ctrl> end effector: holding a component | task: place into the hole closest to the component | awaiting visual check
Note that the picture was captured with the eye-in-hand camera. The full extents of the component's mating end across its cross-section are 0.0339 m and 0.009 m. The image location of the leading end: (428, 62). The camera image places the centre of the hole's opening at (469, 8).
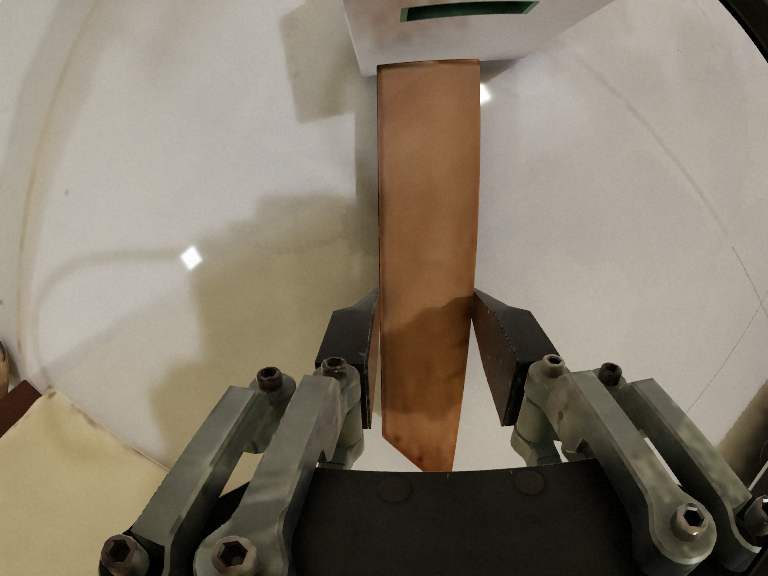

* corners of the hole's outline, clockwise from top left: (408, 8), (533, 1), (521, 13), (406, 21)
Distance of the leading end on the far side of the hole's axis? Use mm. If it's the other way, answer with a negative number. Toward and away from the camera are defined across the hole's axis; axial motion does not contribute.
23.5
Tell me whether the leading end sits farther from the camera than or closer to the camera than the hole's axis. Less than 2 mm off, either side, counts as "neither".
farther
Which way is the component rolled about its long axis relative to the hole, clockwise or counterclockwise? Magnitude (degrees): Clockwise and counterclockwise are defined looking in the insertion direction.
counterclockwise, 14°
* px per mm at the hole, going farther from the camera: 1.3
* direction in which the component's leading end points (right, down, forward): [-0.01, -0.94, -0.34]
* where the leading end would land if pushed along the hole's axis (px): (424, 41)
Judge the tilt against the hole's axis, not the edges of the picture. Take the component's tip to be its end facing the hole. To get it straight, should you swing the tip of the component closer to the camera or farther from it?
closer
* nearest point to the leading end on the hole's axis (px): (476, 33)
